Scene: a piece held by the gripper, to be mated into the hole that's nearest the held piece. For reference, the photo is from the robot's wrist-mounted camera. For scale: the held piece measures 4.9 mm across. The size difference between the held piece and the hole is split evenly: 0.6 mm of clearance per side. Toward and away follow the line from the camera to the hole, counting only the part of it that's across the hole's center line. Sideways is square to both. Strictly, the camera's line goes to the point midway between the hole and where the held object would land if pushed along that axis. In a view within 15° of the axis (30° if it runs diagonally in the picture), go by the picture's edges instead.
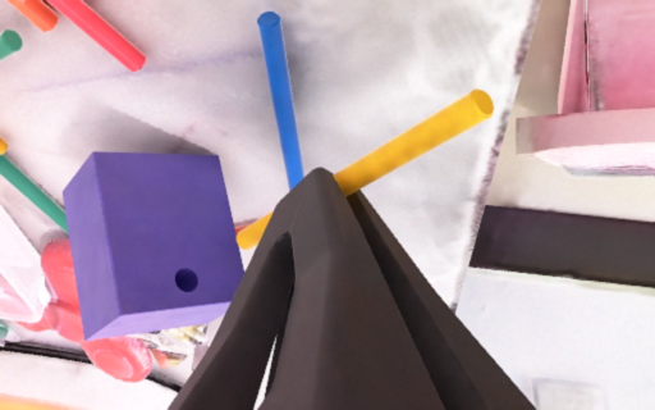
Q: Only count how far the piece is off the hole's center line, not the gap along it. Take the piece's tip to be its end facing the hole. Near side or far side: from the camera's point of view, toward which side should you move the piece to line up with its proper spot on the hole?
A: Near side

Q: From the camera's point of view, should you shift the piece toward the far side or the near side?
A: The near side

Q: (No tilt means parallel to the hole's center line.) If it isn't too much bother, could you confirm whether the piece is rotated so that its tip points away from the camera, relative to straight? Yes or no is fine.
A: Yes

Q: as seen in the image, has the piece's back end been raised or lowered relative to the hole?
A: it's been lowered.

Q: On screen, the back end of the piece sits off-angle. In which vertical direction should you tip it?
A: Up

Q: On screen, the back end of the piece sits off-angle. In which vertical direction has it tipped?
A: Down
